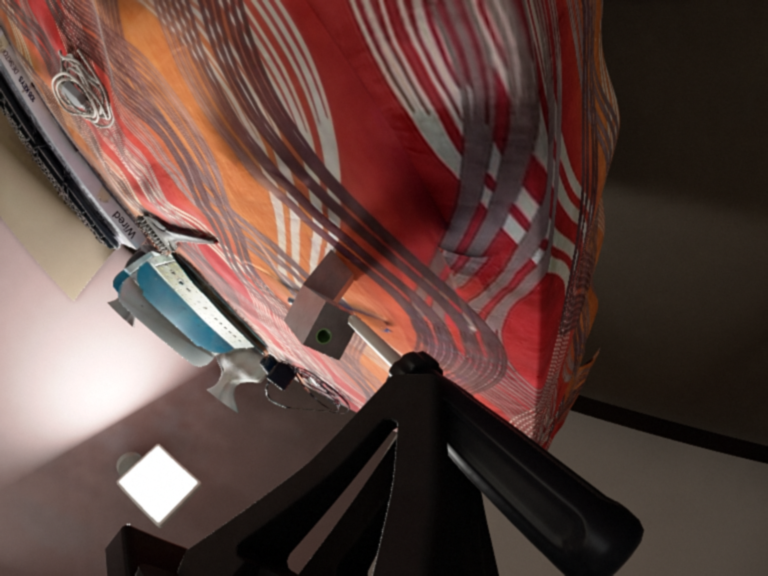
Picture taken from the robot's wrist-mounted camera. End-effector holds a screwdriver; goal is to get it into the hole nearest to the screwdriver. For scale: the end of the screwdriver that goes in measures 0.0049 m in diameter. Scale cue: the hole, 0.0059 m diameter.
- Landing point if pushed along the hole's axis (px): (339, 309)
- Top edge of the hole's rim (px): (323, 329)

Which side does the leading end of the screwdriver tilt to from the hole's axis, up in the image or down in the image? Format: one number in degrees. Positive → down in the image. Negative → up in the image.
-8

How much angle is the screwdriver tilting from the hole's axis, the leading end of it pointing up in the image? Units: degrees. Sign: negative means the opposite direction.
+8
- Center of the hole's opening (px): (323, 336)

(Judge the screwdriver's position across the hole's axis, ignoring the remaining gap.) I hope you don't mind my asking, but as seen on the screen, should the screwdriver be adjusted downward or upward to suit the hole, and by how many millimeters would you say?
Downward, 11.2 mm
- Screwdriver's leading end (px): (350, 316)

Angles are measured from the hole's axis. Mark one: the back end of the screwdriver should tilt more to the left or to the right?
left
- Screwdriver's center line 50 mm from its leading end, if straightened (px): (414, 361)
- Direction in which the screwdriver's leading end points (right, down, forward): [-0.47, -0.32, 0.82]
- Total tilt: 8°
